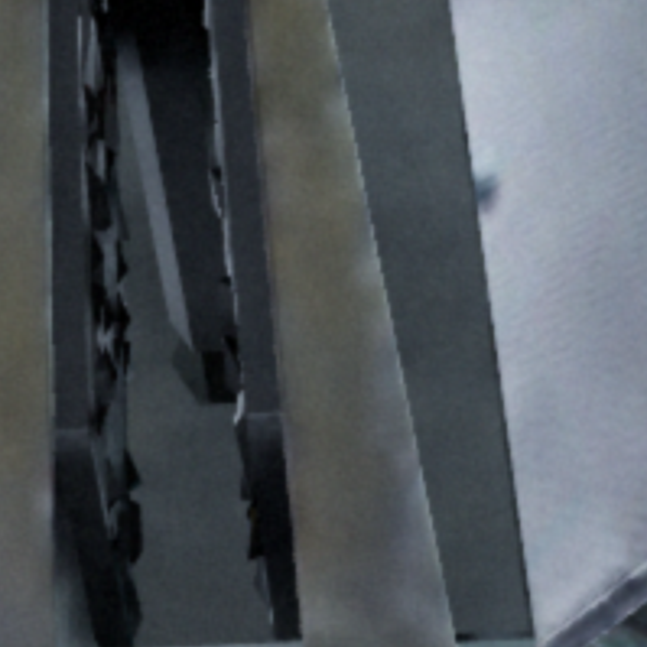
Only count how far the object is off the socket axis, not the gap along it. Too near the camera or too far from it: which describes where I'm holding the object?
Too far from it.
